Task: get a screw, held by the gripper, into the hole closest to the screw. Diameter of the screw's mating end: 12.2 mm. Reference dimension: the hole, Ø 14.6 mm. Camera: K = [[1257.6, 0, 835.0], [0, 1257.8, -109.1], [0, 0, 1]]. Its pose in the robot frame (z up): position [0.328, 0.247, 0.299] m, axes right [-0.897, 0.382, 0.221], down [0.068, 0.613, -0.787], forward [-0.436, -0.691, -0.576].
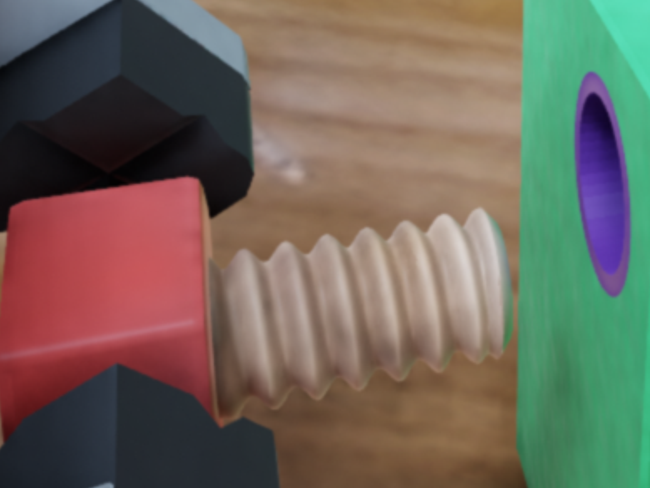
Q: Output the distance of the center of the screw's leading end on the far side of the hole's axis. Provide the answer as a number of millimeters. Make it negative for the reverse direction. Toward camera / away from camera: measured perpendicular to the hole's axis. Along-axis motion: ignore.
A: 7.7
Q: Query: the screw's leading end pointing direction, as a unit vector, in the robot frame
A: [-1.00, 0.00, 0.00]
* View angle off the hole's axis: 76.9 degrees
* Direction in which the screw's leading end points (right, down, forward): [0.90, -0.07, 0.44]
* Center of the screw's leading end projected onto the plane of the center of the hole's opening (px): [588, 264]
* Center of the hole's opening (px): [600, 182]
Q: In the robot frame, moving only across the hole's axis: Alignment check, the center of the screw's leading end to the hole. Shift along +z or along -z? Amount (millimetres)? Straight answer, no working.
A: 10.0 mm +z
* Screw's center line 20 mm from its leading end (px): [234, 332]
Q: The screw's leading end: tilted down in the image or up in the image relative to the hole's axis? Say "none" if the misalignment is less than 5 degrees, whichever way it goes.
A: none
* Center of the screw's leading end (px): [500, 280]
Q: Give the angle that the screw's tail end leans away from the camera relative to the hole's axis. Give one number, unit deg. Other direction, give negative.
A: -0.9
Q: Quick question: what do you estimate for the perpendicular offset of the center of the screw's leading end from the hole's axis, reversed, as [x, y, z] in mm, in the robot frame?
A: [0.0, -0.6, 10.0]
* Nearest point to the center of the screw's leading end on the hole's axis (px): [507, 196]
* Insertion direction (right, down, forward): [0.91, -0.05, 0.42]
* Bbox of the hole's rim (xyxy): [579, 93, 624, 275]
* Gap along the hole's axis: 7.4 mm
